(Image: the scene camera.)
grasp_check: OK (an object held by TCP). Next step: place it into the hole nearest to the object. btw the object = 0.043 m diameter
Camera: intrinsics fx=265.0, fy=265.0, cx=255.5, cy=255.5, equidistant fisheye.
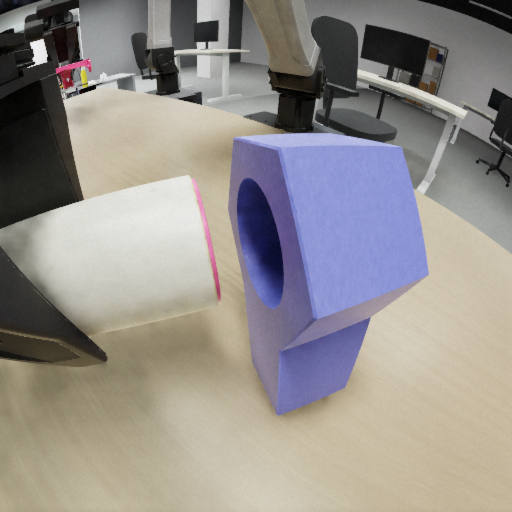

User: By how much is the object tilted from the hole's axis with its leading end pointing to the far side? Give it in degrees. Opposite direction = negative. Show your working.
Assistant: If it were straight, the object would be seen about 84° from end-on
It's seen about 86° from end-on
Its tail end leans 86 - 84 = 2° to the far side, so its leading end points to the near side
=> -2
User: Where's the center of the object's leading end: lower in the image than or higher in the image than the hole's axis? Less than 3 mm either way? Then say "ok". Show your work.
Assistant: Leading end at [205, 240], hole at [255, 244]
Gap along the axis ≈ 15.9 mm
Pushed straight in, it lands at [252, 230]
Its miss has a component of 13.8 px toward the top of the picture
Scale that way ≈ 3.0 px/mm
Offset = 13.8 / 3.0 = 4.6 mm
=> higher
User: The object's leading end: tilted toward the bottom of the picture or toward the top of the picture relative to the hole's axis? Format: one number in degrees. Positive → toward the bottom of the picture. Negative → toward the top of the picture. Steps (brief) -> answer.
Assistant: Leading end at [205, 240]
50 mm back along its center line: [64, 274]
If it were straight, that would be at [63, 272]
The difference has a component of 2.3 px toward the bottom of the picture
At about 3.02 px/mm, that's 2.3 / 3.02 = 0.8 mm
Its tail end leans asin(0.8 / 50) = 1° that way, so its leading end points toward the top of the picture
=> -1
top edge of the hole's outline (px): [243, 180]
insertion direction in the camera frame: [0.94, -0.21, 0.27]
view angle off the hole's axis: 74 degrees
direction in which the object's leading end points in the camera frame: [0.94, -0.22, 0.25]
